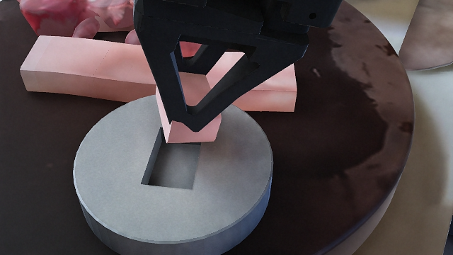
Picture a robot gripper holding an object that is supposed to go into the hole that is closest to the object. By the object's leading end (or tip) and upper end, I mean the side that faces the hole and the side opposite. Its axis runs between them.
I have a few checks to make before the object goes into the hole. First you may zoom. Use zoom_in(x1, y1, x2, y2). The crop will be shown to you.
zoom_in(70, 30, 250, 210)
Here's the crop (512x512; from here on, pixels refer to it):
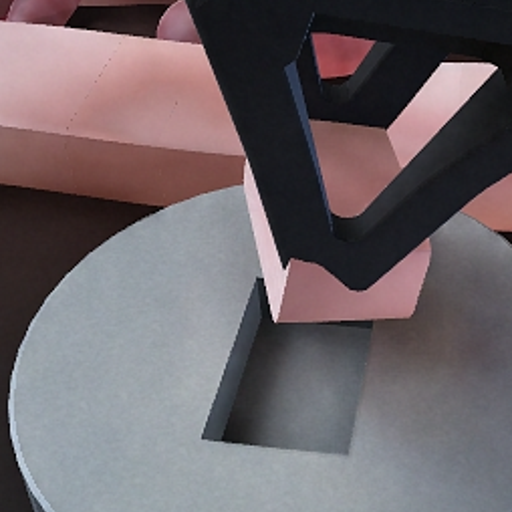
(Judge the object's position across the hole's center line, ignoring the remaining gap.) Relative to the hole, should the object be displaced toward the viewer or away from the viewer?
Toward the viewer
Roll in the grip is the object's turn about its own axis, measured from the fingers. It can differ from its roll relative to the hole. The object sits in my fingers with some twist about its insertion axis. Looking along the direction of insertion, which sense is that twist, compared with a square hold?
Counterclockwise
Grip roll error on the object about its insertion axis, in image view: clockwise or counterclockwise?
counterclockwise
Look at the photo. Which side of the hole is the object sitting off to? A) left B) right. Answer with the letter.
B
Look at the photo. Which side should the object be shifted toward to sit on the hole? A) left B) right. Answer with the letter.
A
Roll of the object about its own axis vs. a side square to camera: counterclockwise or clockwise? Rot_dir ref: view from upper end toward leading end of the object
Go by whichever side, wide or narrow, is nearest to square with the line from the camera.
counterclockwise
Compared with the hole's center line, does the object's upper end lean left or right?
right
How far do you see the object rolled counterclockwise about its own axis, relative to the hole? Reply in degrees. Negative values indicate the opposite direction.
22.8
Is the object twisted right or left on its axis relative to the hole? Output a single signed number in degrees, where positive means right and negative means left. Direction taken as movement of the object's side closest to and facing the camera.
22.8
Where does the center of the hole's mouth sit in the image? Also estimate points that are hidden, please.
[297, 360]
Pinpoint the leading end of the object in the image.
[320, 250]
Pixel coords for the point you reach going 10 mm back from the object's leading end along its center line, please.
[330, 211]
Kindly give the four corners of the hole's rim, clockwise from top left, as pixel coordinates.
[252, 276], [383, 289], [347, 455], [200, 440]
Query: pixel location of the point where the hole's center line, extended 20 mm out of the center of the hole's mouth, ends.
[289, 282]
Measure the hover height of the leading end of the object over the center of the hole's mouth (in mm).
7.6 mm
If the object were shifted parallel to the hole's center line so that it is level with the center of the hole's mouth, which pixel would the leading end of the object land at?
[322, 279]
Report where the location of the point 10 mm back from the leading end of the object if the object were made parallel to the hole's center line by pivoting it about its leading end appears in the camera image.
[318, 210]
